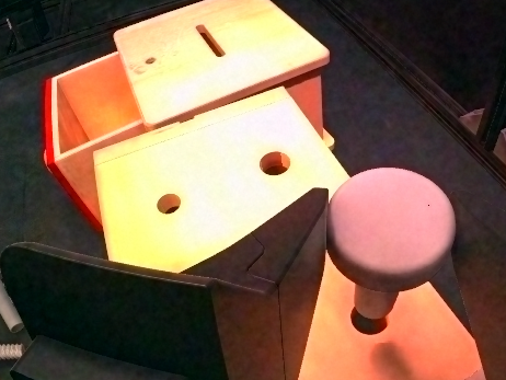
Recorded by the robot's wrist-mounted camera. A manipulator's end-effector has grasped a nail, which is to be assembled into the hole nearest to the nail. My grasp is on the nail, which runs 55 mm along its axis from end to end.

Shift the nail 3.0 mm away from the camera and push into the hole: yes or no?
Yes. It's already straight, so go ahead.

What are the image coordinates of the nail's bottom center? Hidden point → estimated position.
(374, 301)

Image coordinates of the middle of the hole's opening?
(370, 316)

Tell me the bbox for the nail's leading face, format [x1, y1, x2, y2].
[353, 283, 394, 319]

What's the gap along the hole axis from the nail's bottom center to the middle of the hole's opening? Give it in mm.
25.7 mm

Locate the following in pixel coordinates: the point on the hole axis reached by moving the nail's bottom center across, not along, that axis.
(375, 293)

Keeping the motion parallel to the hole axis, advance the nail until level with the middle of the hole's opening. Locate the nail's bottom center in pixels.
(369, 323)
